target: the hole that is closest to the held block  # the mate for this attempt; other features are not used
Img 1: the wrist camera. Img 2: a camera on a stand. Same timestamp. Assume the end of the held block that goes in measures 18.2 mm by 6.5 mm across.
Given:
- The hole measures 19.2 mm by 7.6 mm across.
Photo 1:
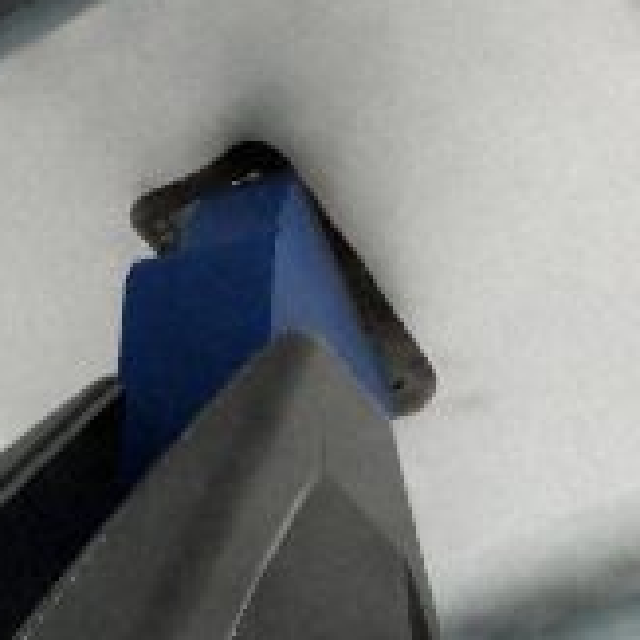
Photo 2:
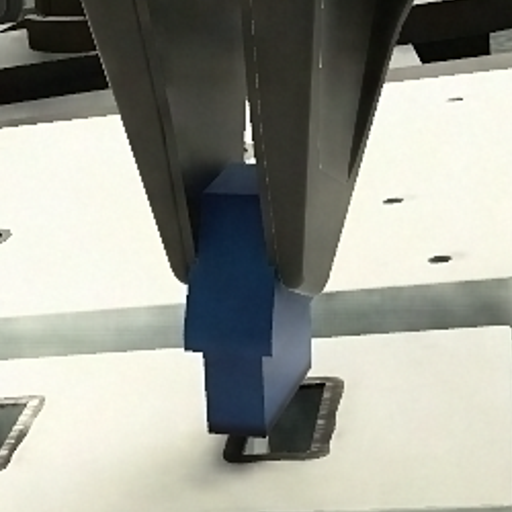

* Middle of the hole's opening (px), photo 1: (288, 302)
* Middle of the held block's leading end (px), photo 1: (301, 298)
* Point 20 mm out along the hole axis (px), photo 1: (253, 492)
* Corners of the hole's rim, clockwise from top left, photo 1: (161, 218), (258, 168), (409, 383), (315, 425)
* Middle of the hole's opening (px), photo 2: (285, 417)
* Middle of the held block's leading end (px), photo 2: (261, 399)
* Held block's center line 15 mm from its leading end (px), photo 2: (255, 272)
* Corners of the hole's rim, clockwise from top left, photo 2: (261, 386), (326, 382), (310, 451), (240, 455)
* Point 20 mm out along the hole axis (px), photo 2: (268, 246)
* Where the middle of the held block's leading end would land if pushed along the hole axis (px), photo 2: (263, 423)
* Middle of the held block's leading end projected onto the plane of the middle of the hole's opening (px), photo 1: (305, 274)
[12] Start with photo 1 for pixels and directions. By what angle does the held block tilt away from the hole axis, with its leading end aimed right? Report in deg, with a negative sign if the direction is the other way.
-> 4
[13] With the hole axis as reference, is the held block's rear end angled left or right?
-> Left
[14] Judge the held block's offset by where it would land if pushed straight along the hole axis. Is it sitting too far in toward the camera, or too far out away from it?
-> Too far in toward the camera
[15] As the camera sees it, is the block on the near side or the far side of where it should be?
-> the near side
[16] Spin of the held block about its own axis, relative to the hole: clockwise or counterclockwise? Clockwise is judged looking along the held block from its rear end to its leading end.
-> Clockwise
